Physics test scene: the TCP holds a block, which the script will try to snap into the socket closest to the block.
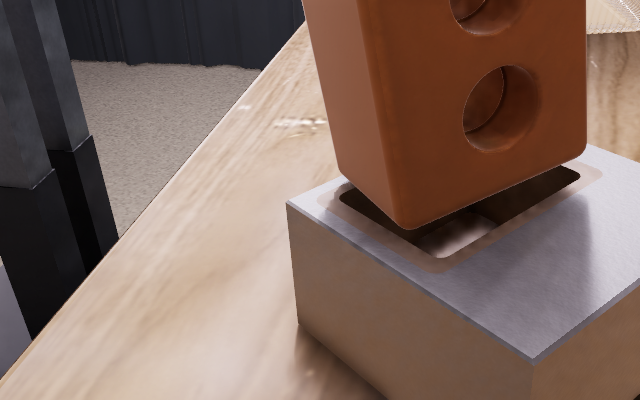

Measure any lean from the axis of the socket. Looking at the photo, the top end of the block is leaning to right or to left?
left
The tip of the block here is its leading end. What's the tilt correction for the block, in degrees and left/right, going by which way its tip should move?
8° left
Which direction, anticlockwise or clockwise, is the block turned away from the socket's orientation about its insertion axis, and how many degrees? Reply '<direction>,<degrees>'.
clockwise,14
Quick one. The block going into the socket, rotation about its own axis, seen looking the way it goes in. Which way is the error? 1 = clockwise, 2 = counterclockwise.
1
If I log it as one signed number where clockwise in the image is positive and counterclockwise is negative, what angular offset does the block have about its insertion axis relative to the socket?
14°
